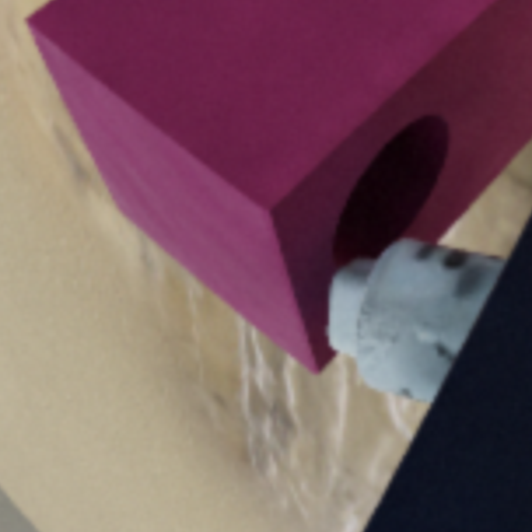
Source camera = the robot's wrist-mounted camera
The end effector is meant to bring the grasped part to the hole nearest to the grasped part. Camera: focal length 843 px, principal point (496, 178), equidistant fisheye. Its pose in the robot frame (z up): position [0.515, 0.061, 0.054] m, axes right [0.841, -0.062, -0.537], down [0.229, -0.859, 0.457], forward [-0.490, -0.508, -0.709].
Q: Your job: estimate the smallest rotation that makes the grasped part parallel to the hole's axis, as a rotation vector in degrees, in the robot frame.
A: [-5, -15, -14]
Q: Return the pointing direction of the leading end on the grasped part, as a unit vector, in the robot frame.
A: [-0.96, 0.09, 0.27]
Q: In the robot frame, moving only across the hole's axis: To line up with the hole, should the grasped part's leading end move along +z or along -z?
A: -z
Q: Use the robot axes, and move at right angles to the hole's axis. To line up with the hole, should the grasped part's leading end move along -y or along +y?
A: +y
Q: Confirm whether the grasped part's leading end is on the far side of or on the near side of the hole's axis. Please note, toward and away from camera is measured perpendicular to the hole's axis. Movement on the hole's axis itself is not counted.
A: near side
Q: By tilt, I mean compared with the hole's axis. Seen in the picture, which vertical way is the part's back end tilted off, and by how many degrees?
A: Up, 21.2°
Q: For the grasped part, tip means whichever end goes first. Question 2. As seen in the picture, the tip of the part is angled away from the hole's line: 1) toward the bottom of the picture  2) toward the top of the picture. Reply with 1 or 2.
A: 1
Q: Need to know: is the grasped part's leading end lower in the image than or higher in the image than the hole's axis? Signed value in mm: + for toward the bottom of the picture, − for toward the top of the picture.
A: 10.9
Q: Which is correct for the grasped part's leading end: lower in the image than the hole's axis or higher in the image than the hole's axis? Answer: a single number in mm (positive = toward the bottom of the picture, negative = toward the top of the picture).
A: 10.9
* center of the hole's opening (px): (393, 194)
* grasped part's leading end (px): (342, 301)
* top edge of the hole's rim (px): (446, 121)
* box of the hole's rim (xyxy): [332, 114, 449, 271]
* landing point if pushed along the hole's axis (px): (321, 285)
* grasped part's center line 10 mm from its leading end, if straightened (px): (428, 364)
